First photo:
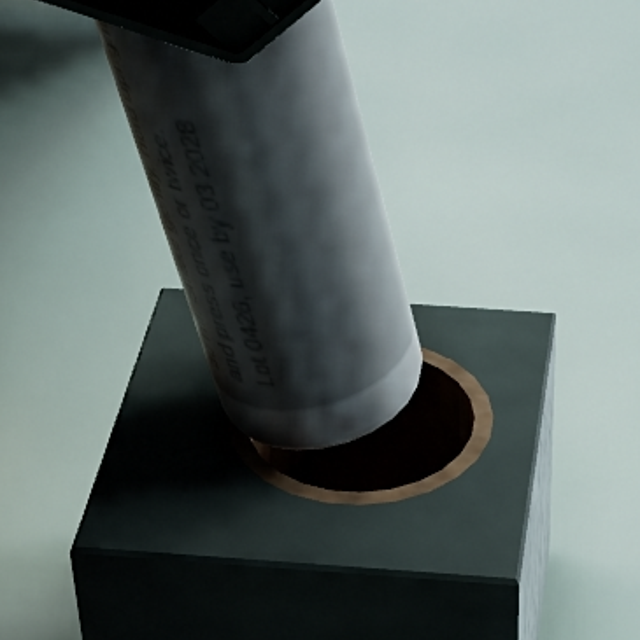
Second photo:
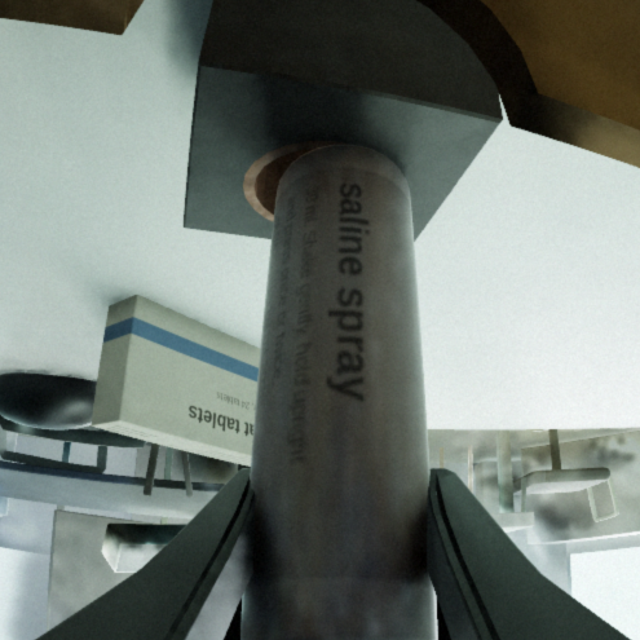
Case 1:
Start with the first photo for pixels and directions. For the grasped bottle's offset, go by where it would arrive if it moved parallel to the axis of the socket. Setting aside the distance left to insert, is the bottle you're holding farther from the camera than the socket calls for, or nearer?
Farther

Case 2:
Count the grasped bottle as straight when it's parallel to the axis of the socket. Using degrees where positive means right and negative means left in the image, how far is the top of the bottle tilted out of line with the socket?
-11°

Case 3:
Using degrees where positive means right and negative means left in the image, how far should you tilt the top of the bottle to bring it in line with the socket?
11°

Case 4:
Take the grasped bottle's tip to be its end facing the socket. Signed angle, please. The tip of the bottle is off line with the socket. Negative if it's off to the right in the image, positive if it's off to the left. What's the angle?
-11°

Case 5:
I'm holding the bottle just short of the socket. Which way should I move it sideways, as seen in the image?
Right.

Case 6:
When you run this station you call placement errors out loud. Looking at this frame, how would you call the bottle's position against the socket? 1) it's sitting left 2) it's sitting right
1

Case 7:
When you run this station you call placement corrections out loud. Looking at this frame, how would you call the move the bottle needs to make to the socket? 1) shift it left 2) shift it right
2
